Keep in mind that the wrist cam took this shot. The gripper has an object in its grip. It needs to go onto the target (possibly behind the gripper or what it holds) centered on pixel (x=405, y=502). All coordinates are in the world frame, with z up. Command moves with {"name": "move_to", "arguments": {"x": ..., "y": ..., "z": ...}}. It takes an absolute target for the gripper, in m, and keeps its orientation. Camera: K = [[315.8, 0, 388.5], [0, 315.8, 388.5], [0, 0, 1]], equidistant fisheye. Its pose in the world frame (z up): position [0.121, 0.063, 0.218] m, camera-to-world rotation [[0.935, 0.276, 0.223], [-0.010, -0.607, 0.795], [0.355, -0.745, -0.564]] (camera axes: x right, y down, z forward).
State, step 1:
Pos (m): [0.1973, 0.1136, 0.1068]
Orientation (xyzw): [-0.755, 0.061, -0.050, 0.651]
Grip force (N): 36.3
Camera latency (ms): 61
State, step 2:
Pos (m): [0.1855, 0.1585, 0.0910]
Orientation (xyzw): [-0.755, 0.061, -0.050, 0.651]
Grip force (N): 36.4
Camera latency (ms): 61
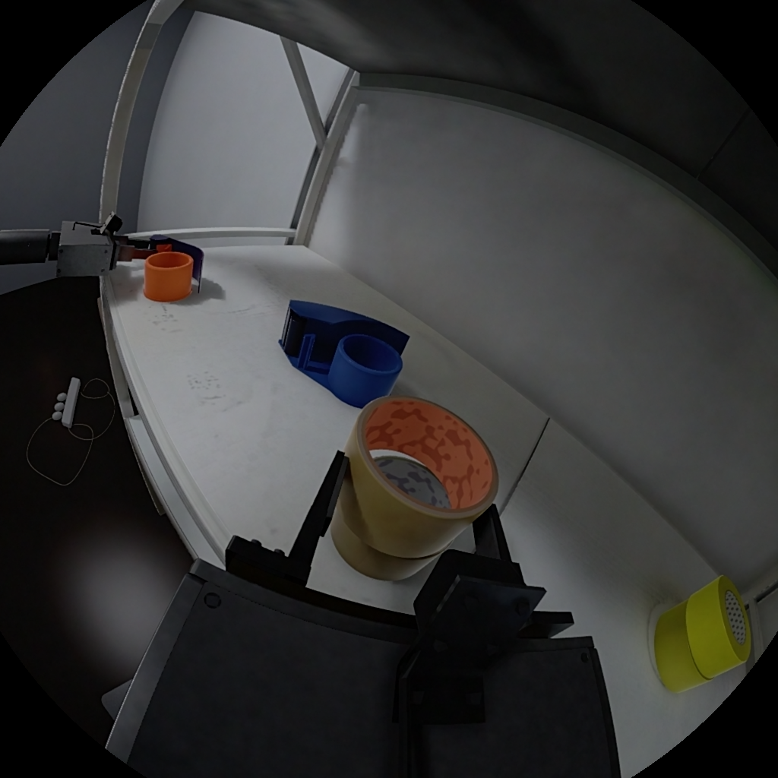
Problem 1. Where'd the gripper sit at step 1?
[0.1973, 0.1136, 0.1068]
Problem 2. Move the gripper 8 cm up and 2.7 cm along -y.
{"name": "move_to", "arguments": {"x": 0.1855, "y": 0.1315, "z": 0.1710}}
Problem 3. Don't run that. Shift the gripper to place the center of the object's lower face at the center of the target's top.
{"name": "move_to", "arguments": {"x": 0.1969, "y": 0.1639, "z": 0.0765}}
